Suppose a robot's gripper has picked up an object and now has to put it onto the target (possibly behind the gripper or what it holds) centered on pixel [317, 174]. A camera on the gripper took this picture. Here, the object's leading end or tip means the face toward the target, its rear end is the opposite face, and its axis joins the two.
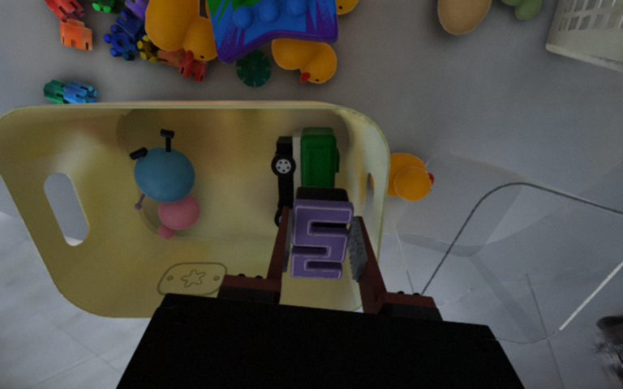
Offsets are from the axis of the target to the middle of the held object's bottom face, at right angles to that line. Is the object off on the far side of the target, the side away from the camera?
Yes

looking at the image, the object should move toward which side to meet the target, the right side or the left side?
the right side

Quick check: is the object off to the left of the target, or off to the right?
It's off to the left.

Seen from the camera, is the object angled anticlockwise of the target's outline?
No

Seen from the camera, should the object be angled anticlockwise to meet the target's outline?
Yes

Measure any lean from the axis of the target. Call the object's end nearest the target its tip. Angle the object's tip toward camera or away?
away

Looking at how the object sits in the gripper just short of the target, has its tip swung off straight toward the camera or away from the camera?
Its tip has swung 7° toward the camera.

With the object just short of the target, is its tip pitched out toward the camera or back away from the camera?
Out toward the camera
